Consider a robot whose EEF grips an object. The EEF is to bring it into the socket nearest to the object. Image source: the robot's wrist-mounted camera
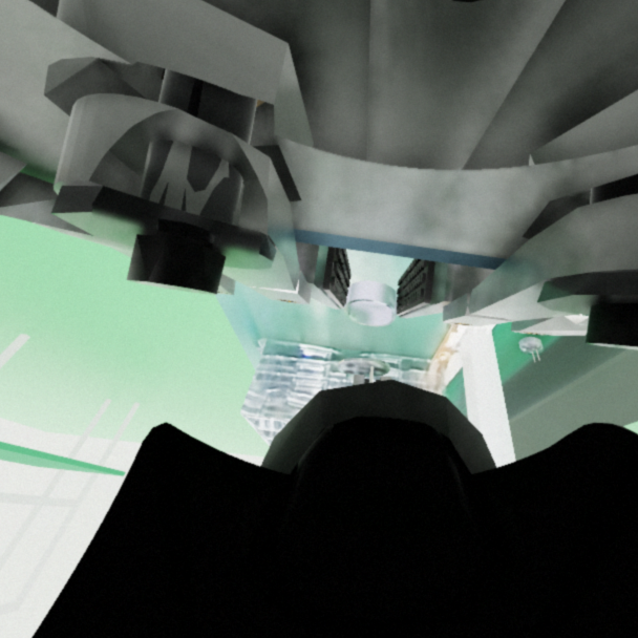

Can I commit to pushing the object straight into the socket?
No. Swing the object's tail end 4 degrees left and 4 degrees towards the camera, pivoting on its leading end. Shift the object 0.20 cm towards the camera. Then slide it straight in.
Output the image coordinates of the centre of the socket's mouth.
(370, 313)
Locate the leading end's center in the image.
(364, 366)
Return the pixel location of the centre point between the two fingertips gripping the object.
(370, 394)
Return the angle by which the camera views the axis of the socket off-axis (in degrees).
54
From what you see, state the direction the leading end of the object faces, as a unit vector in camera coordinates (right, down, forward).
[0.03, -0.83, 0.55]
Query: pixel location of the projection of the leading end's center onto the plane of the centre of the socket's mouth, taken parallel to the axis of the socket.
(370, 315)
